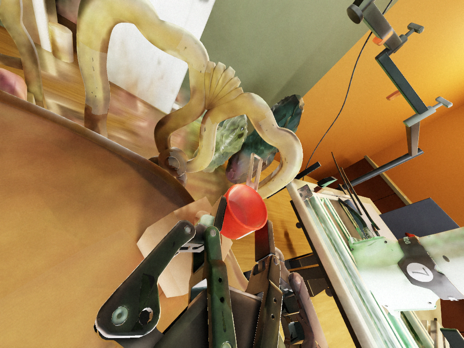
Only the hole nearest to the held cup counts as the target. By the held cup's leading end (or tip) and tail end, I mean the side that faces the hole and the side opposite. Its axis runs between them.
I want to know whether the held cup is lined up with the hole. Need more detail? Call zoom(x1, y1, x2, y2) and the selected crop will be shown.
zoom(170, 160, 280, 270)
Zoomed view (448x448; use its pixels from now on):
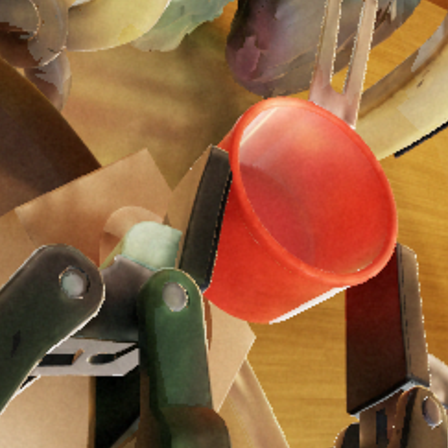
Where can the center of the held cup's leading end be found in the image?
[248, 236]
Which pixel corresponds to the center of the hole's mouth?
[159, 285]
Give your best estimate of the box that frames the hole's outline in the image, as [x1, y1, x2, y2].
[99, 206, 212, 376]
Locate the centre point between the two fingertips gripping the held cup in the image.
[290, 210]
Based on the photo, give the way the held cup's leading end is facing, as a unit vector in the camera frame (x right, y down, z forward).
[-0.51, 0.58, 0.64]
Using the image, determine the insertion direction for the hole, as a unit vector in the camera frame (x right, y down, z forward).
[-0.82, 0.52, 0.25]
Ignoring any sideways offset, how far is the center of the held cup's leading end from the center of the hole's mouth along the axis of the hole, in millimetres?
29.6 mm
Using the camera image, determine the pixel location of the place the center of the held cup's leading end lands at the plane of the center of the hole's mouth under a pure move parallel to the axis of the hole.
[169, 279]
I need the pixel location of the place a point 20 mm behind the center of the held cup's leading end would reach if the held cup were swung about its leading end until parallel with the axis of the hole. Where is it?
[306, 204]
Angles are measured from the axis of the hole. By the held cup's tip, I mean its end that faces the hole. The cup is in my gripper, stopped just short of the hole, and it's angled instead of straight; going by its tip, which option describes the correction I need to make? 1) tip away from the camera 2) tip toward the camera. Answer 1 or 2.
2
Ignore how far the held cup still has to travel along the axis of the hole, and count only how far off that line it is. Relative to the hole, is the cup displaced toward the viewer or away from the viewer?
Away from the viewer
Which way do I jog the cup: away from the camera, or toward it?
toward
